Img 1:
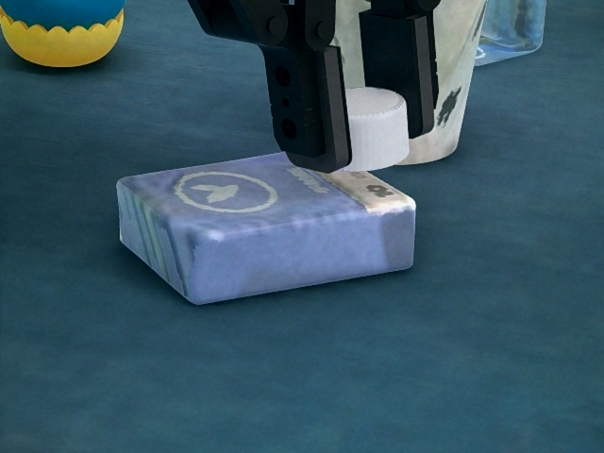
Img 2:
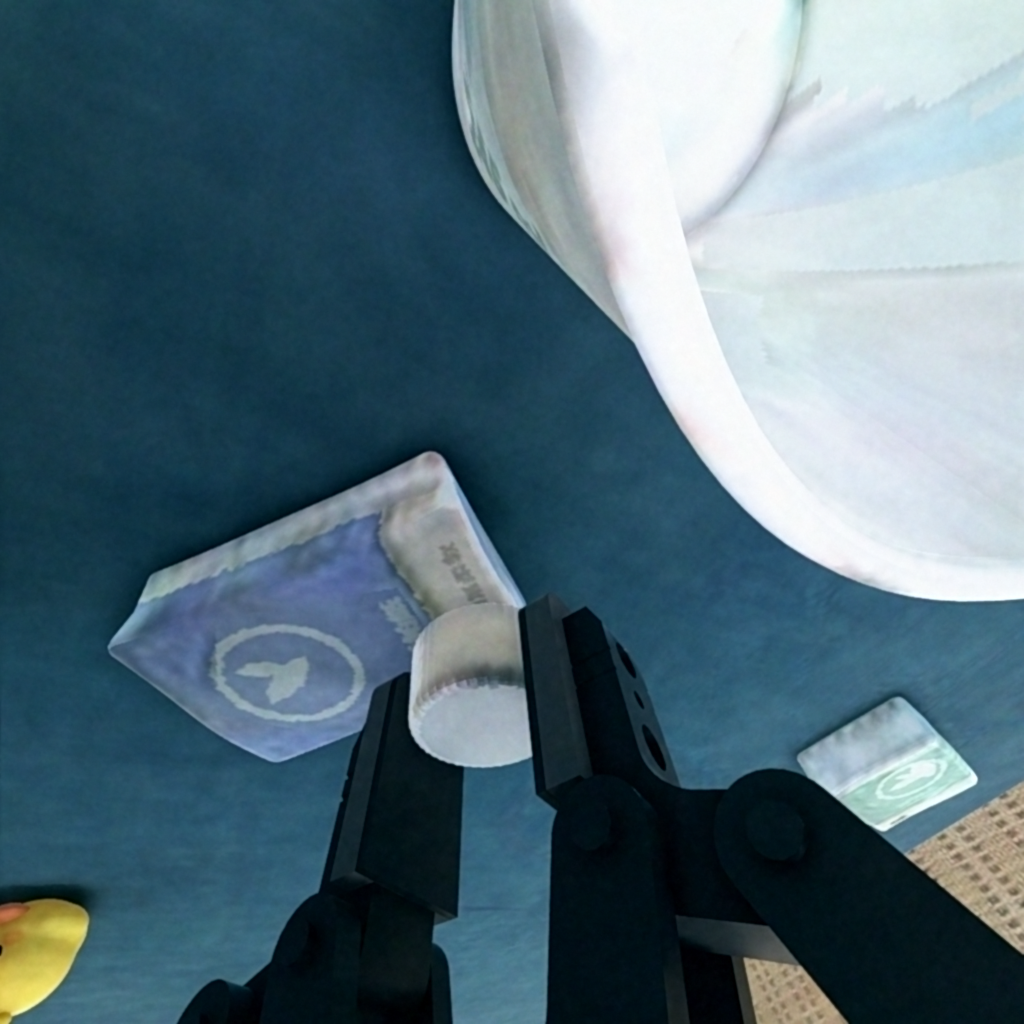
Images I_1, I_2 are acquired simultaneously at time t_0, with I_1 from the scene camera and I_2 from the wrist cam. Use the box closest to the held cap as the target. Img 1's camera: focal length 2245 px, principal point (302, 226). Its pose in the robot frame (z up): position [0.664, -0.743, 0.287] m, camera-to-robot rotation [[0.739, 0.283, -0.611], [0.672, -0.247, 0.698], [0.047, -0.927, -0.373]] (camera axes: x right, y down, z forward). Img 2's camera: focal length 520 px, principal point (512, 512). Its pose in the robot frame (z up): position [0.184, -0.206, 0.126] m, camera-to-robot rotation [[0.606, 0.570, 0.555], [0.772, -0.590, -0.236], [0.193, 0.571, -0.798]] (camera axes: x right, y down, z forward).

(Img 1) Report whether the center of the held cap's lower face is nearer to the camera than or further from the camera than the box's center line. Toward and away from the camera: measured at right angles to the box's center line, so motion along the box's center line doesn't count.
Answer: Further
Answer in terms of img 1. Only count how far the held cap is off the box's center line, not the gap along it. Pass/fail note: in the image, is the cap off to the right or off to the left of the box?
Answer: Off to the right
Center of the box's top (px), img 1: (264, 187)
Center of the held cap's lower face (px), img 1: (359, 154)
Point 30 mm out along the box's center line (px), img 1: (268, 91)
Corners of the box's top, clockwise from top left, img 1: (113, 176), (327, 143), (416, 198), (192, 236)
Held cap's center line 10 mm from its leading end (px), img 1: (358, 123)
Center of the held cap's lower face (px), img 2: (485, 653)
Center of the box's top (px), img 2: (346, 658)
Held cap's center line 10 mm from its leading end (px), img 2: (488, 694)
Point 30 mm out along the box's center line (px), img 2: (335, 798)
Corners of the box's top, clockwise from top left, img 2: (96, 657), (454, 504), (542, 659), (266, 771)
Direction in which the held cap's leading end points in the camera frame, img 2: [-0.09, -0.57, 0.81]
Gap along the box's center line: 8 mm
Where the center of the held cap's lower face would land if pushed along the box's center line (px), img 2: (480, 623)
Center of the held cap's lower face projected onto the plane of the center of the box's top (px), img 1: (358, 179)
